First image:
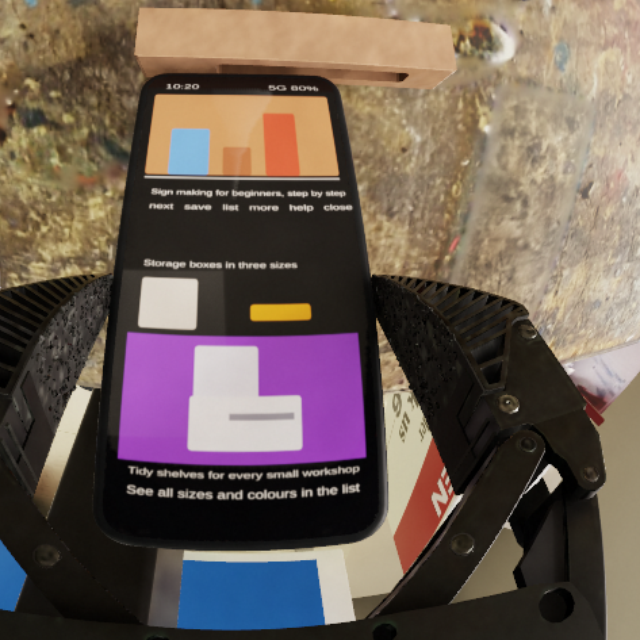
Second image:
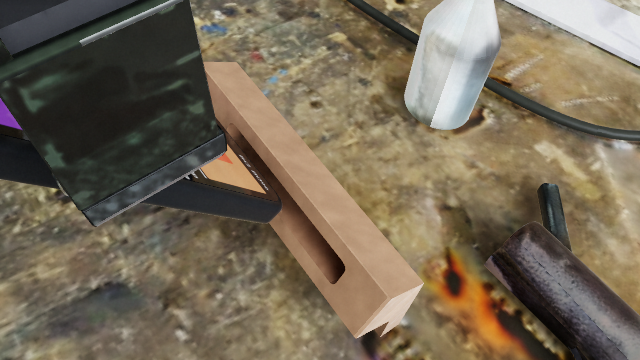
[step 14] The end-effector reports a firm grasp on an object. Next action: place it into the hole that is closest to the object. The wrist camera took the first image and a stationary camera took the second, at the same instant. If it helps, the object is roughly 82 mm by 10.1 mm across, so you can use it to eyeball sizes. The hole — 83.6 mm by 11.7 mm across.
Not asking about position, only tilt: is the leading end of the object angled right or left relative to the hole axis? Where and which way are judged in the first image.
left
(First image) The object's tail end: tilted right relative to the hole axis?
yes
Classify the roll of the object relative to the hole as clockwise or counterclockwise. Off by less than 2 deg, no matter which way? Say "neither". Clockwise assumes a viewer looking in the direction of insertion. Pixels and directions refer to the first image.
neither
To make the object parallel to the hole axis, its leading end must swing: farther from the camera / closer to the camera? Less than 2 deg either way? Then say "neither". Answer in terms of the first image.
closer
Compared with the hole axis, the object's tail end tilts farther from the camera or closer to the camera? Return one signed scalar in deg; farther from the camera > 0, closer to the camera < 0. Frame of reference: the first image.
-24
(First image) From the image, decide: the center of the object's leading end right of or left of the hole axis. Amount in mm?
left, 31.4 mm
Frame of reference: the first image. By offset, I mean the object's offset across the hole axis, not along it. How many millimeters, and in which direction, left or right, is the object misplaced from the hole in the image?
31.4 mm, left
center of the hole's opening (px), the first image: [314, 72]
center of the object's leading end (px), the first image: [240, 79]
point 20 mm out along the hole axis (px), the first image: [316, 118]
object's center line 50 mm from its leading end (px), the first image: [242, 181]
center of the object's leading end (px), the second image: [230, 150]
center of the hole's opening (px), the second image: [279, 198]
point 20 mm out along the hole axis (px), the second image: [240, 206]
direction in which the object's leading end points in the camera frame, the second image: [0.42, 0.15, 0.89]
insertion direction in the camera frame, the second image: [0.67, -0.13, 0.73]
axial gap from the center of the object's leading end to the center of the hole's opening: 3.7 mm
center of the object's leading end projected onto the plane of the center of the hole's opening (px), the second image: [236, 149]
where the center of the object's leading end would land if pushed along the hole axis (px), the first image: [240, 71]
